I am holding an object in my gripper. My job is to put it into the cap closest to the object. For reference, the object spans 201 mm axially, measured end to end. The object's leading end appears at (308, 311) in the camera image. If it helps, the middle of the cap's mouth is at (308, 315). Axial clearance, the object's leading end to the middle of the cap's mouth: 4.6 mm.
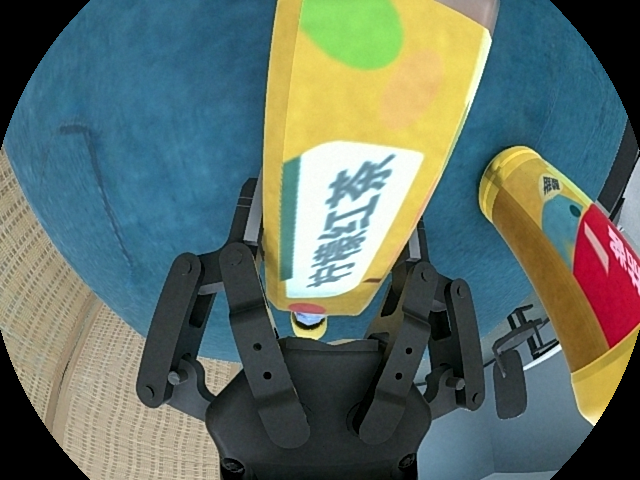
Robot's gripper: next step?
Swing the object's tail end 8.4° left and 3.1° away from the camera, pivoting on its leading end. Then slide it straight in.
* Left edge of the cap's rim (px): (292, 316)
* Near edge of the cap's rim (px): (309, 329)
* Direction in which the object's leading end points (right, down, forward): [-0.15, 0.70, 0.70]
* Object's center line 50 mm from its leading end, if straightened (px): (305, 270)
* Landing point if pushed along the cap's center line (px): (309, 314)
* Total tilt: 9.0°
